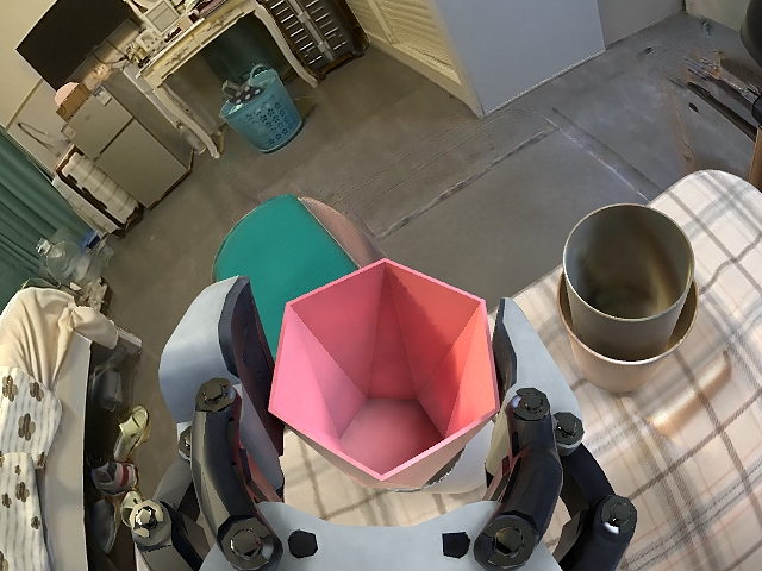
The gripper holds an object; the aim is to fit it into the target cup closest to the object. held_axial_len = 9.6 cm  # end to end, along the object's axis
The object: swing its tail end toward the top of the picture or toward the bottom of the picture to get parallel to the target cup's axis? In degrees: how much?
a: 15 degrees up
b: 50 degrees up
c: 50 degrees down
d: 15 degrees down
d
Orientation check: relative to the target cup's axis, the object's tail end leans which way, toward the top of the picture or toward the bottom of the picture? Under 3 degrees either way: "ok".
Up
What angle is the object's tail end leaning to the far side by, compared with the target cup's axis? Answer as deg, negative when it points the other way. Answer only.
-19
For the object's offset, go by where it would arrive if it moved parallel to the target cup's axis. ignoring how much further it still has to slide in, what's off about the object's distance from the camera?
it's too close
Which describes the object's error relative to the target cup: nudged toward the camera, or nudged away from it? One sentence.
It's nudged toward the camera.
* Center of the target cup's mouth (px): (406, 427)
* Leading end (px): (392, 442)
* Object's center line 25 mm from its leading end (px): (390, 427)
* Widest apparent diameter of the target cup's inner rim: 126 px
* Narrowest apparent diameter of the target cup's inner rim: 114 px
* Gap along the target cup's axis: 18.6 mm
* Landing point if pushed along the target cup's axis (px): (406, 447)
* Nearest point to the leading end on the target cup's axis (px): (392, 420)
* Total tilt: 24 degrees
